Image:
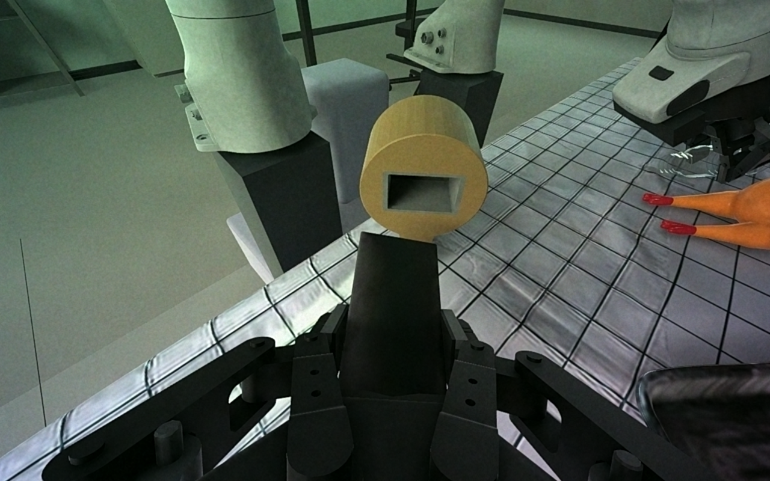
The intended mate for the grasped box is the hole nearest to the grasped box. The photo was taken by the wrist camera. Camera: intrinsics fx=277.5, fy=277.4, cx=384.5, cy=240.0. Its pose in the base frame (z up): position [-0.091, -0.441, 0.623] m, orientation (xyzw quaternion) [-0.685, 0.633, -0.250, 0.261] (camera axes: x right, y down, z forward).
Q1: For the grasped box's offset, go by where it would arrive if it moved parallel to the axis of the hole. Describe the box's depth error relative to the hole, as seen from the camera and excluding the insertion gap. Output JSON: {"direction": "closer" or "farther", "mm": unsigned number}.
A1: {"direction": "farther", "mm": 14.0}
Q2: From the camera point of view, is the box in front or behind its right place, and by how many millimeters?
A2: Behind, 14.0 mm
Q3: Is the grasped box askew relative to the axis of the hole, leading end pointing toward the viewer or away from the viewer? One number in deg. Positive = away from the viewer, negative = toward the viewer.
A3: -1
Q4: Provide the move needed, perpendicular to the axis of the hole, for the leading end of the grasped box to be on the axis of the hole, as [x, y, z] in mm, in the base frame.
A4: [0.0, -16.7, 15.1]
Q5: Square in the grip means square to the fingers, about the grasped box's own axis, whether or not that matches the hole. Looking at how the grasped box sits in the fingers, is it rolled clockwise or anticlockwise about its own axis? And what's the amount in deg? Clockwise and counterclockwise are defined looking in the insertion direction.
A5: 10° clockwise
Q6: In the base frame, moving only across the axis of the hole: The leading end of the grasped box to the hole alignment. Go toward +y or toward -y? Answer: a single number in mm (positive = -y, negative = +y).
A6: 16.7
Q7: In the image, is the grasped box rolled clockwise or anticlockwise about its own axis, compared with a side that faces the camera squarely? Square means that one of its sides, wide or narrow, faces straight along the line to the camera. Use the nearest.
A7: clockwise
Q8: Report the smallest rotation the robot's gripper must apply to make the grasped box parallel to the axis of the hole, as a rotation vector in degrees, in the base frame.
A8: [0, 1, -1]
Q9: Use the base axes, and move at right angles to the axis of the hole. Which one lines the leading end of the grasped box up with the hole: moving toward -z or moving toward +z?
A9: +z
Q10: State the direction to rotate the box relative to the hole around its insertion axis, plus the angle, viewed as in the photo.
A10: counterclockwise, 9°
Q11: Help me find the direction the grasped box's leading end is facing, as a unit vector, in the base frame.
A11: [1.00, 0.01, 0.01]
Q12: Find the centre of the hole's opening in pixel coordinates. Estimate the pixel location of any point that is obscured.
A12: (422, 194)
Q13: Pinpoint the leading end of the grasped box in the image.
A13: (395, 251)
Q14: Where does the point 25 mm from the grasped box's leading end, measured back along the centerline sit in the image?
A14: (393, 283)
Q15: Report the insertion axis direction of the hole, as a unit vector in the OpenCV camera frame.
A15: [0.07, -0.74, 0.67]
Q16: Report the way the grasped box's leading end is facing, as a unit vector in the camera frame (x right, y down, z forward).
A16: [0.06, -0.74, 0.67]
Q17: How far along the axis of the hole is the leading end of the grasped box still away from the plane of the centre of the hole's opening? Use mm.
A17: 42.2 mm
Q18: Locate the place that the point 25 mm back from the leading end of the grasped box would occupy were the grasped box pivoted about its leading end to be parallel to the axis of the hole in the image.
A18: (393, 283)
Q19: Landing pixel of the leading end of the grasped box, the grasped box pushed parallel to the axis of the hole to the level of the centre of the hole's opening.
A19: (397, 209)
